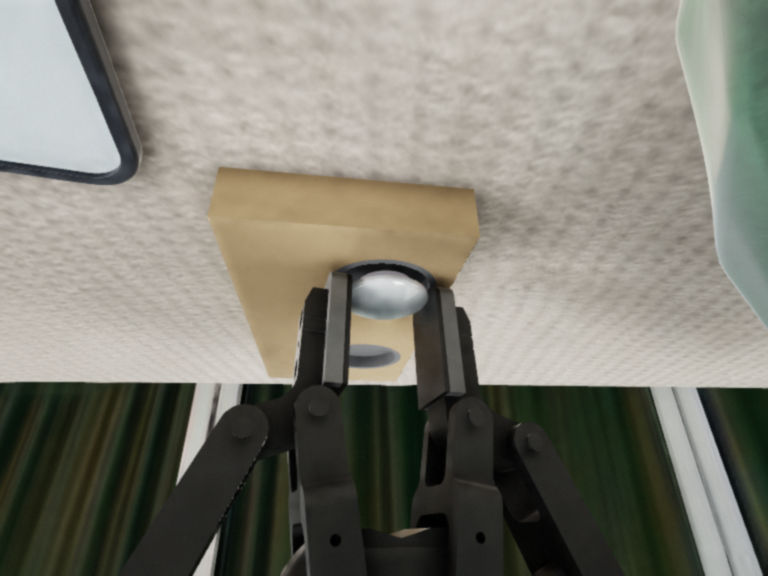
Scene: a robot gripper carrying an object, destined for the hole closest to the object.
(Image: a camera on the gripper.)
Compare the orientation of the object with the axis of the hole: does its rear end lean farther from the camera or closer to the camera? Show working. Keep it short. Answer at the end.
If it were straight, the object would be seen about 62° from end-on
It's seen about 60° from end-on
Its rear end leans 62 - 60 = 2° closer to the camera, so its leading end points farther from the camera
Answer: closer
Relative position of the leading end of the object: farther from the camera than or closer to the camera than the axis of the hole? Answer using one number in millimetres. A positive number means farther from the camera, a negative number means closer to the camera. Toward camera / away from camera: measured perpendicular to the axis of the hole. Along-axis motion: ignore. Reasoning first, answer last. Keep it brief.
Leading end at (384, 284), hole at (381, 288)
Gap along the axis ≈ 0.5 mm
Pushed straight in, it lands at (384, 283)
Its miss has a component of 4.3 px closer to the camera
Scale that way ≈ 1.32 px/mm
Offset = 4.3 / 1.32 = 3.3 mm
Answer: -3.3
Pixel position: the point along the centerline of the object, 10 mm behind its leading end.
(385, 310)
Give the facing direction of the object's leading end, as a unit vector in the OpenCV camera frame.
[-0.02, -0.87, 0.49]
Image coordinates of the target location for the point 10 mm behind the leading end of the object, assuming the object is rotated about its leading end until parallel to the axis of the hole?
(384, 310)
